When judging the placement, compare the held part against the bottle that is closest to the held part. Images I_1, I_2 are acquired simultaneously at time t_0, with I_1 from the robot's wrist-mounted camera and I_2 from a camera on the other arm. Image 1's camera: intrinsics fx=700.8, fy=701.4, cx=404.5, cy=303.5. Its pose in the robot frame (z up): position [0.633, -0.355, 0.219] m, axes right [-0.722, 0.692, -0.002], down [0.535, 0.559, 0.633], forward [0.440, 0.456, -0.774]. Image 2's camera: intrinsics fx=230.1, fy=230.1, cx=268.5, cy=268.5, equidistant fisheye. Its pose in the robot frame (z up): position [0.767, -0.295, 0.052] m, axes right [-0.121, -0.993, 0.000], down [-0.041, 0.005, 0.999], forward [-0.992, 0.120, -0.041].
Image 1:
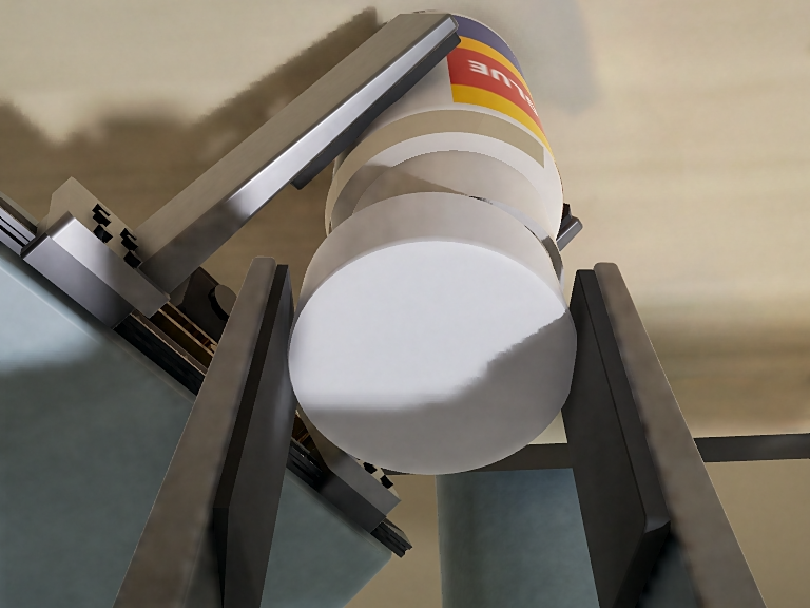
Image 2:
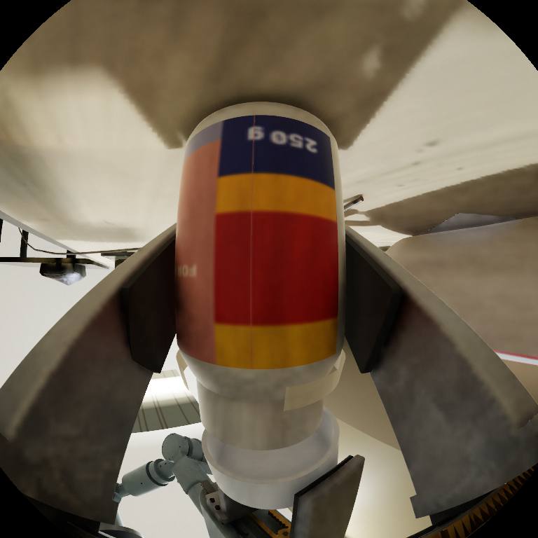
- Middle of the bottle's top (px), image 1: (453, 292)
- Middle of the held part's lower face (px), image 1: (429, 312)
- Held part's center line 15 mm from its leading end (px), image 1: (431, 355)
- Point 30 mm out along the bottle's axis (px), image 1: (462, 397)
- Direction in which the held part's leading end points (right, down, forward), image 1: [0.00, -0.52, 0.86]
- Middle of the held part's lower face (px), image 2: (269, 430)
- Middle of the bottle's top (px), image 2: (261, 411)
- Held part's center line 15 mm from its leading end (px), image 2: (273, 454)
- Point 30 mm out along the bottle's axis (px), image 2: (262, 463)
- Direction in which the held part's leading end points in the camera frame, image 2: [-0.11, -0.99, -0.04]
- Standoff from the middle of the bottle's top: 7 mm
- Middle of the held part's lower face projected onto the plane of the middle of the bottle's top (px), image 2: (269, 417)
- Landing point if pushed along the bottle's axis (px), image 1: (428, 292)
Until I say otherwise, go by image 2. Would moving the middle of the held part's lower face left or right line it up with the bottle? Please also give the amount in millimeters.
Left, 3 mm
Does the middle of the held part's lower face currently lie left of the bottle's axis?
No
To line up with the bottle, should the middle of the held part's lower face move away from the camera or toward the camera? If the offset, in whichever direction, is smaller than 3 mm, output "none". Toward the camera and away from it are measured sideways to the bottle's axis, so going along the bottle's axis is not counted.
Away
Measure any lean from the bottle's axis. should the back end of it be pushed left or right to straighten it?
left
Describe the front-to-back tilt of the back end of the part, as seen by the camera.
Leaning away from the camera
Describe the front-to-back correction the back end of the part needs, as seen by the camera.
Leaning toward the camera
